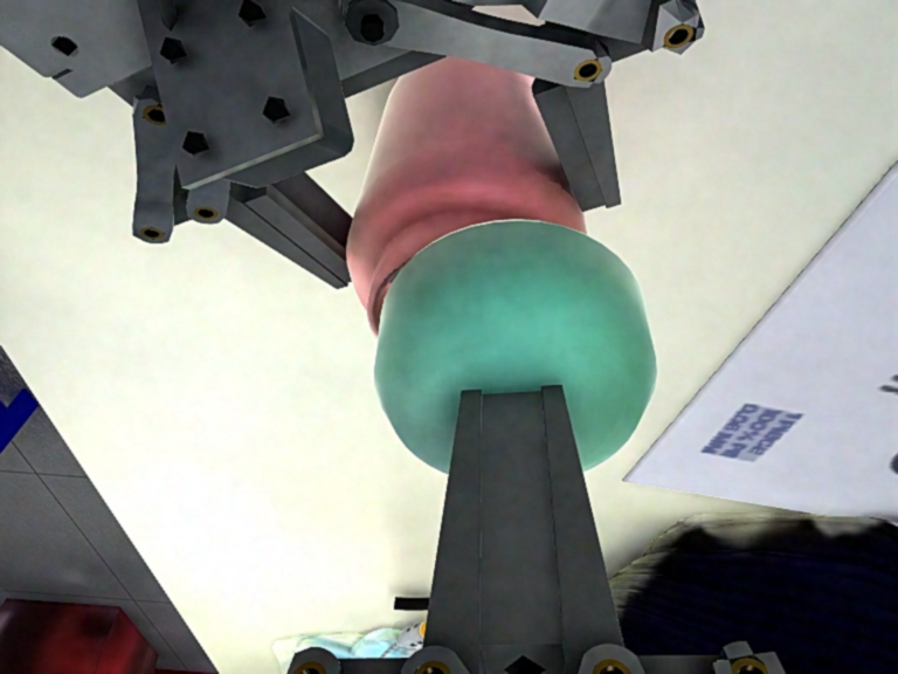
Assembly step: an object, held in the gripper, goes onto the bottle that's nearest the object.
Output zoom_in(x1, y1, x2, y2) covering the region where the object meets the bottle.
zoom_in(390, 80, 850, 540)
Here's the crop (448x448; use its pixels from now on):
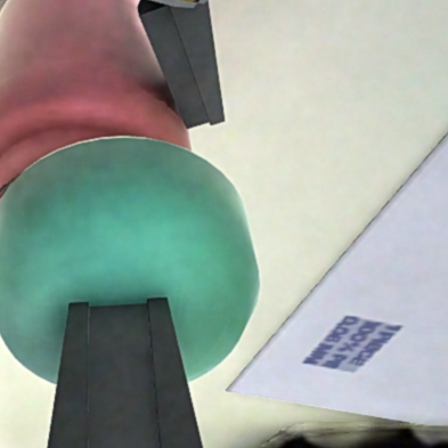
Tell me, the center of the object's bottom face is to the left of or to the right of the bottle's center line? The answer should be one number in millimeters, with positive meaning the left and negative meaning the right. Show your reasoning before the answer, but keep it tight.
Leading end at (116, 237), bottle at (70, 234)
Gap along the axis ≈ 3.9 mm
Pushed straight on, it lands at (116, 228)
Its miss has a component of 45.8 px to the right
Scale that way ≈ 3.32 px/mm
Offset = 45.8 / 3.32 = 13.8 mm
Final answer: -13.8
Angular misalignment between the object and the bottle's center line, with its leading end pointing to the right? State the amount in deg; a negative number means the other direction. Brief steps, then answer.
Leading end at (116, 237)
20 mm back along its center line: (118, 285)
If it were straight, that would be at (117, 288)
The difference has a component of 0.9 px to the right
At about 3.69 px/mm, that's 0.9 / 3.69 = 0.2 mm
Its rear end leans asin(0.2 / 20) = 1° that way, so its leading end points to the left
Final answer: -1
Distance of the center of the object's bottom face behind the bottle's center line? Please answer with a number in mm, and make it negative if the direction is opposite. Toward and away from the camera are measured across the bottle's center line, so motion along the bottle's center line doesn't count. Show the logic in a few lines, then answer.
Leading end at (116, 237), bottle at (70, 234)
Gap along the axis ≈ 3.9 mm
Pushed straight on, it lands at (116, 228)
Its miss has a component of 7.2 px toward the viewer
Scale that way ≈ 2.39 px/mm
Offset = 7.2 / 2.39 = 3.0 mm
Final answer: -3.0
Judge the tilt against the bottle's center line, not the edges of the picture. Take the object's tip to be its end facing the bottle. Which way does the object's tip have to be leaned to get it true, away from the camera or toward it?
Toward
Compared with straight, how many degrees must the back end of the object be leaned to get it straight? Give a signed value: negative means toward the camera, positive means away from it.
+4°
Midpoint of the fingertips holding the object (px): (121, 340)
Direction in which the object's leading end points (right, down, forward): [0.05, -0.67, 0.74]
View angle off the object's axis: 41°
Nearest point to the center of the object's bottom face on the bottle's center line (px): (70, 243)
